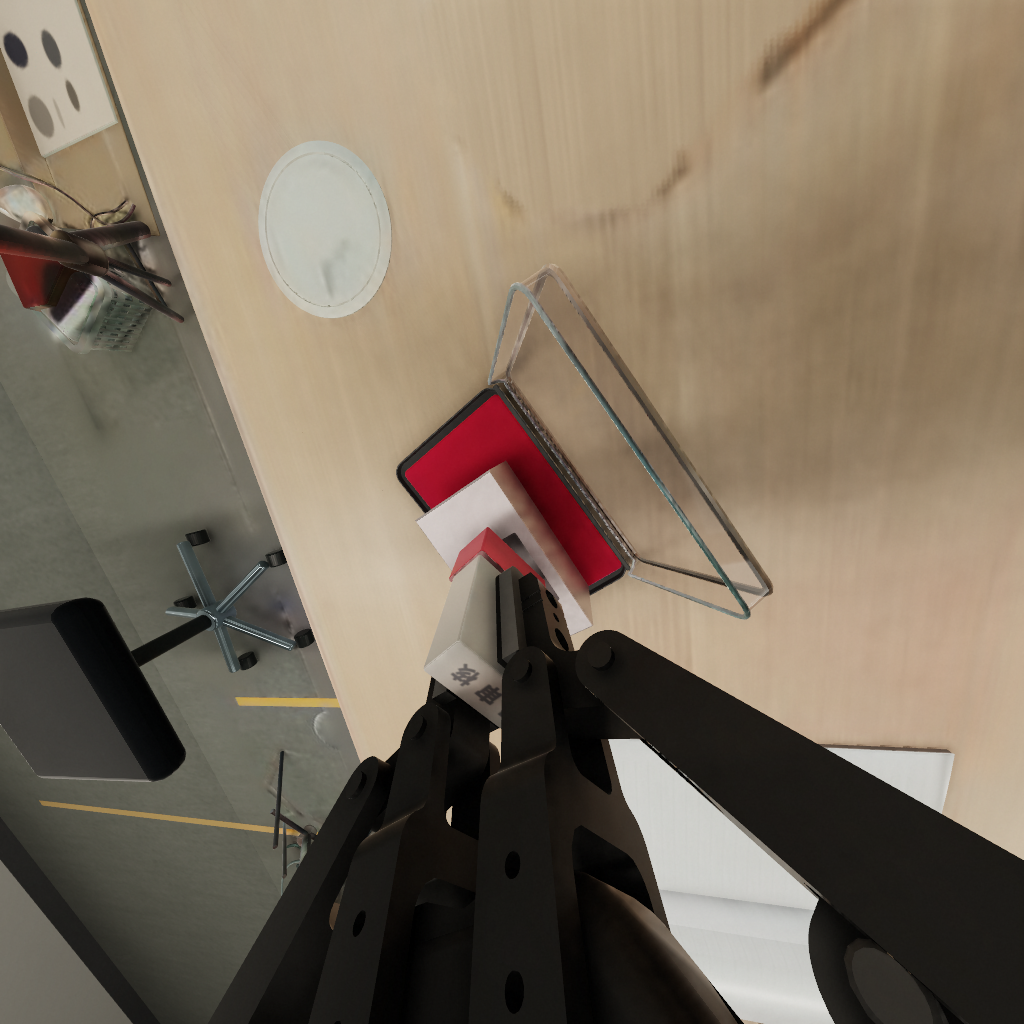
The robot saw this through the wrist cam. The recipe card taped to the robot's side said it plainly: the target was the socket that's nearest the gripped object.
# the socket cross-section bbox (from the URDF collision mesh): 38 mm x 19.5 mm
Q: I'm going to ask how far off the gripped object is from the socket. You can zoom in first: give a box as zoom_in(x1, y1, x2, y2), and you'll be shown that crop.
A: zoom_in(290, 440, 630, 780)
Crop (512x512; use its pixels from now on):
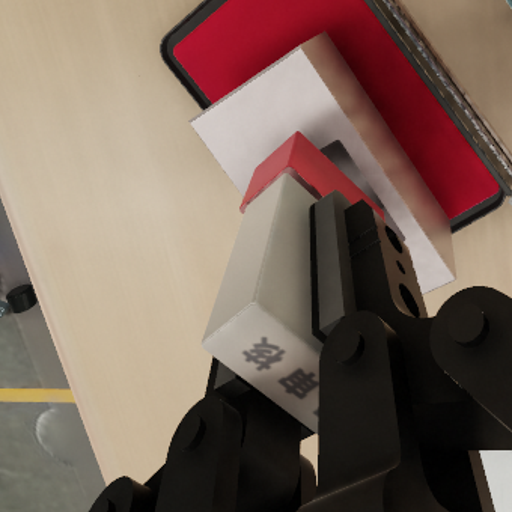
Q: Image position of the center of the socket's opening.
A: (346, 204)
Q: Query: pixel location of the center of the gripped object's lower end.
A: (320, 191)
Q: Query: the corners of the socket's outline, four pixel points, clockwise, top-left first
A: (286, 169), (338, 138), (407, 240), (354, 266)
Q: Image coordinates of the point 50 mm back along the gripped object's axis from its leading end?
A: (306, 319)
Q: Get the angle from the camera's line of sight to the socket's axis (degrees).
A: 28°
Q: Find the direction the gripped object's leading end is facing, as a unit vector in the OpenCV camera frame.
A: [0.03, -0.34, 0.94]
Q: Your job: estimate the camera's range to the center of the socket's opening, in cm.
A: 14.9 cm
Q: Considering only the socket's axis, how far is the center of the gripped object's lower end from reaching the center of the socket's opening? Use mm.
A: 5 mm
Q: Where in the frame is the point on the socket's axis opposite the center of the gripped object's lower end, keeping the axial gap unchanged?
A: (344, 212)
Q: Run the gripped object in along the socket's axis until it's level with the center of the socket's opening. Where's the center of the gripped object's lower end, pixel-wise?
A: (323, 184)
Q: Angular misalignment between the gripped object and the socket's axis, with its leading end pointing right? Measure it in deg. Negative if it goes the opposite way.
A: -9
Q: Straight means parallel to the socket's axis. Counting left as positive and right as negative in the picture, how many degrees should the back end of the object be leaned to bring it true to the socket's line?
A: 9°
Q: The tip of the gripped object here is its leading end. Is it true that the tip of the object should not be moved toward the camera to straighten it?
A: Yes
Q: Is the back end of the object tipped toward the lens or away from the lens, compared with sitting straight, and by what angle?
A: Away from the lens, 2°
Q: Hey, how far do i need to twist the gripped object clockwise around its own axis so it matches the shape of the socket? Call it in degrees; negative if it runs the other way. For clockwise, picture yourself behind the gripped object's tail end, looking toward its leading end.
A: 9
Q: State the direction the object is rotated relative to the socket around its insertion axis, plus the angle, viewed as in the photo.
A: counterclockwise, 9°
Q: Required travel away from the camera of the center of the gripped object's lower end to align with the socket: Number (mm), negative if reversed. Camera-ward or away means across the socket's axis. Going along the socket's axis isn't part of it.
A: 3
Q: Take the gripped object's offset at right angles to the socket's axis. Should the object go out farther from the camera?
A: Yes
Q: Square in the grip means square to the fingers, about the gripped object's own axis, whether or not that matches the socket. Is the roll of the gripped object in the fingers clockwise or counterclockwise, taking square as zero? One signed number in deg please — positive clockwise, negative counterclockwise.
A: -7
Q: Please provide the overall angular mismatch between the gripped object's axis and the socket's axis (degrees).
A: 9°
